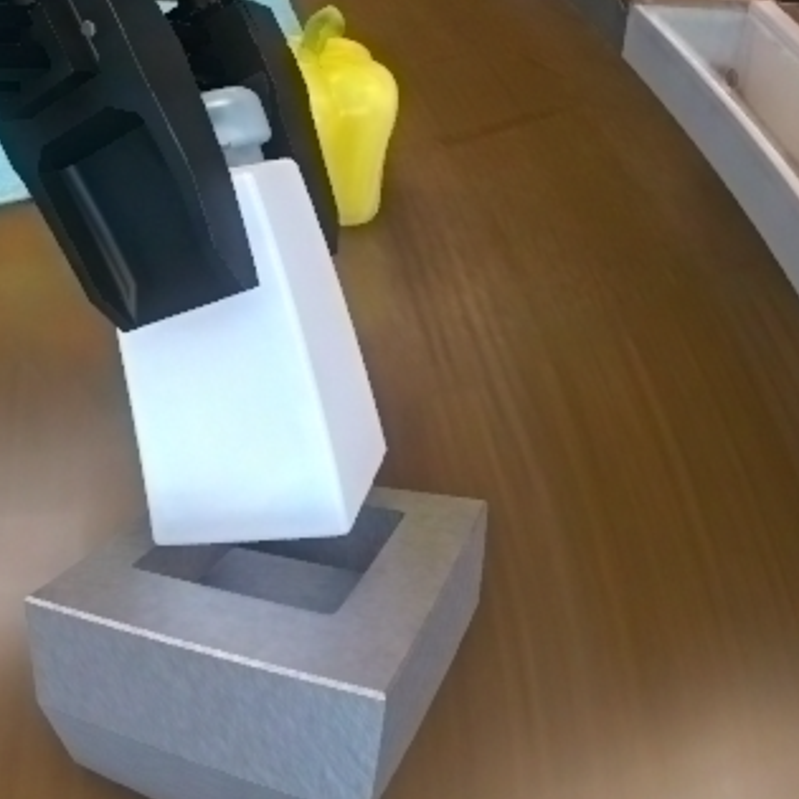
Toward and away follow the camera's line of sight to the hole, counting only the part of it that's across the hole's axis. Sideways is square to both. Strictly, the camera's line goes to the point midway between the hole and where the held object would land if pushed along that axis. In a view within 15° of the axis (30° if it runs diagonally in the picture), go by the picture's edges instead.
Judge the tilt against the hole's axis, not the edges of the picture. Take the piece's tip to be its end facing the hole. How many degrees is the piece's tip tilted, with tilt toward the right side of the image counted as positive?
10.2°
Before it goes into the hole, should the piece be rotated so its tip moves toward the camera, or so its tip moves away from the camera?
It should be rotated so its tip moves away from the camera.
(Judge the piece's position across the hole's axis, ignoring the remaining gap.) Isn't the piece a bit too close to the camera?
No
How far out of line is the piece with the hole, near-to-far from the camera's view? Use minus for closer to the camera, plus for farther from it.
+6.5 mm
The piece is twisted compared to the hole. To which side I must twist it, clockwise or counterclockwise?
Clockwise
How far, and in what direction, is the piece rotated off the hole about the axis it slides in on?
7.4 degrees counterclockwise
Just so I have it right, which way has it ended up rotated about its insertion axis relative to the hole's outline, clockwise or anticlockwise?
Anticlockwise
